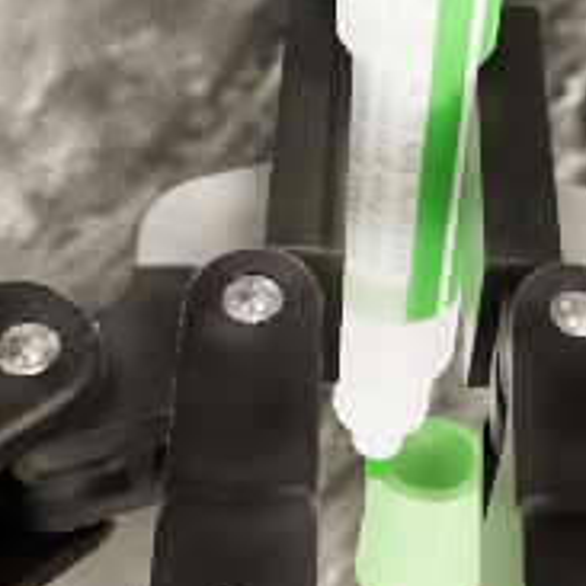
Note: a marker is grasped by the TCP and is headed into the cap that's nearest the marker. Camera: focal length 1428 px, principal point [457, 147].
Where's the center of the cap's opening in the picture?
[430, 457]

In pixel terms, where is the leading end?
[375, 471]

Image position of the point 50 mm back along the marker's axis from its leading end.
[402, 179]

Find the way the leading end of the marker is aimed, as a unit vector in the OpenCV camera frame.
[-0.10, 0.80, 0.59]

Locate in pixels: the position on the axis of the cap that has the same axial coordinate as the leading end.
[431, 449]

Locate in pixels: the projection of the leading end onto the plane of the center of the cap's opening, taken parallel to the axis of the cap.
[374, 479]

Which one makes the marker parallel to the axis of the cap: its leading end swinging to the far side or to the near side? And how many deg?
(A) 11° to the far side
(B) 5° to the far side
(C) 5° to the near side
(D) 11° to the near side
C

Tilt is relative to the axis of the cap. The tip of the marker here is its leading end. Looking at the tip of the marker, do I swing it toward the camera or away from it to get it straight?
Toward

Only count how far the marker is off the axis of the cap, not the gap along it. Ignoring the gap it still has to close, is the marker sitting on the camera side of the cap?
Yes

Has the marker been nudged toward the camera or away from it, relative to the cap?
Toward it
